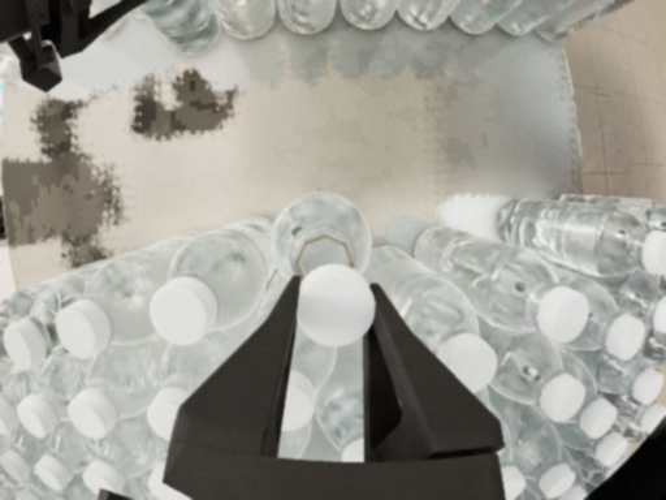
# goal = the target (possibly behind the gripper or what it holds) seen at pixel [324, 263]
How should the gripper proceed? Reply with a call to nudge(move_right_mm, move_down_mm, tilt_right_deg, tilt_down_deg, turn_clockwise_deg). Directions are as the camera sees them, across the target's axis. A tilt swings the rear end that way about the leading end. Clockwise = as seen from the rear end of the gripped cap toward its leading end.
nudge(-3.3, -13.5, -1, 2, 0)

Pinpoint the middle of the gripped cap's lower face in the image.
(333, 299)

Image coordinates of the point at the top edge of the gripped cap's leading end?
(333, 263)

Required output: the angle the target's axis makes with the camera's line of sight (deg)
12 degrees

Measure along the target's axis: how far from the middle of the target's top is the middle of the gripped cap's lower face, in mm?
Unclear when looking along the axis: probably 0 to 7 mm. A look from the side would help.

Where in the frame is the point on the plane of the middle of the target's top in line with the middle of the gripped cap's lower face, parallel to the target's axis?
(332, 296)
